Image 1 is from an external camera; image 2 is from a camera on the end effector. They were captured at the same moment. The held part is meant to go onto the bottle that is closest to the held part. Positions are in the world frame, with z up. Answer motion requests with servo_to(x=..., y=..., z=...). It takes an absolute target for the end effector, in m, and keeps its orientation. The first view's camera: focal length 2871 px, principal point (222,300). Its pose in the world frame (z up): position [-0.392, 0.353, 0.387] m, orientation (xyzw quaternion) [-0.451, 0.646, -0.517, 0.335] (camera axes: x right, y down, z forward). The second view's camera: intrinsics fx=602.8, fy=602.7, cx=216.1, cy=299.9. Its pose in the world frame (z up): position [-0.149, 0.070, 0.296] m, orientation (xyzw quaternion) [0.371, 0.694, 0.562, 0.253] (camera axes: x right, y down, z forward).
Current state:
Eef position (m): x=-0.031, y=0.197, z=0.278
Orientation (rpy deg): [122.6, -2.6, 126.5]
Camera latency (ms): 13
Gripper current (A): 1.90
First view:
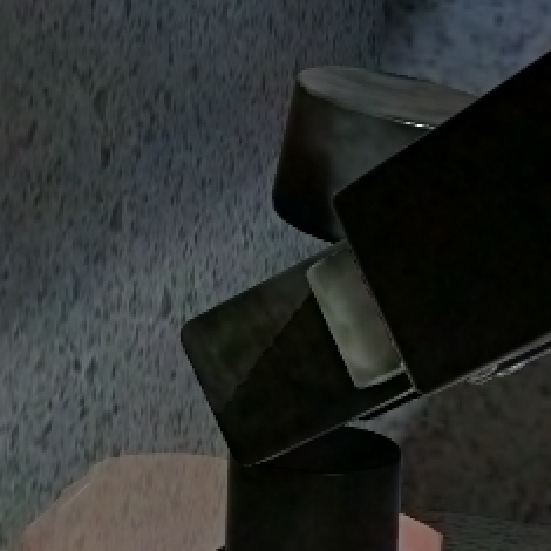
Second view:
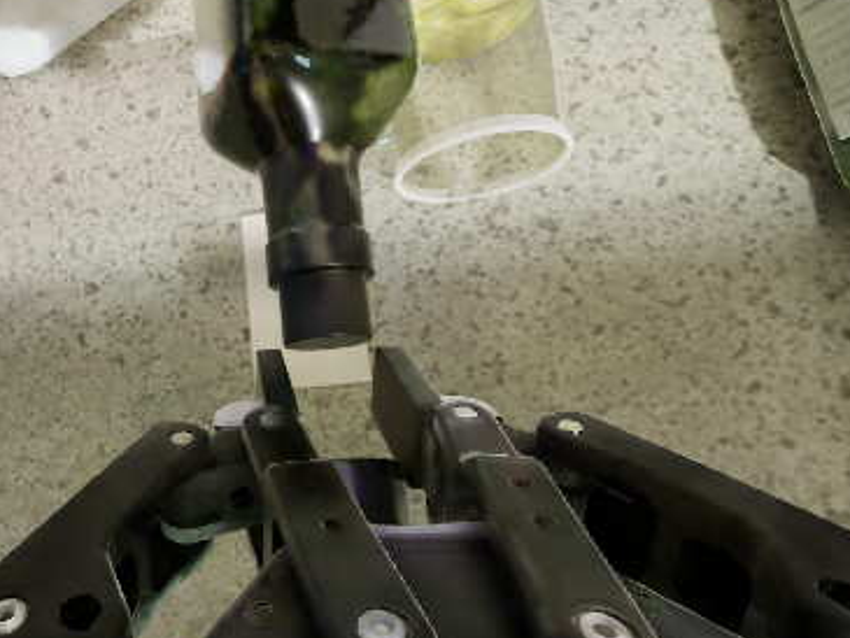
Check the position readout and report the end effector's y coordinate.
0.197 m
